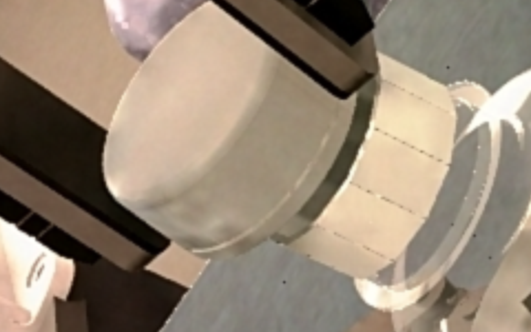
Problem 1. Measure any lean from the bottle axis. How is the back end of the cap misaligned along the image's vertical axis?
Tilted up
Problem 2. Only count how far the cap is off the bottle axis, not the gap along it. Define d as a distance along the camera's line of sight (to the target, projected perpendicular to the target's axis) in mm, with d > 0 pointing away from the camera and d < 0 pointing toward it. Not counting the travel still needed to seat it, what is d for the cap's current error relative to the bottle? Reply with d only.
4.4
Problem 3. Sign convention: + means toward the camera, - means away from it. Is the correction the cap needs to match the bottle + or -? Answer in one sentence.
The correction is +.
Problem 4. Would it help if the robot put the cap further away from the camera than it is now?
No
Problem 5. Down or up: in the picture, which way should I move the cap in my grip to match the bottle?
up
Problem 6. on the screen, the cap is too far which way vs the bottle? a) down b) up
a
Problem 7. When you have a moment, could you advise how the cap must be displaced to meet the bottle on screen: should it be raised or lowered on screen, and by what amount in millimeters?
Raised, 4.6 mm
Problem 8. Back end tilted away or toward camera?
toward
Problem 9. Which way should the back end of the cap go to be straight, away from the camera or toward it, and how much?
Away from the camera, 7 degrees.
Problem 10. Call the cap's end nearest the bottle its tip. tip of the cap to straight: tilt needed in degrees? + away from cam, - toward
-7°
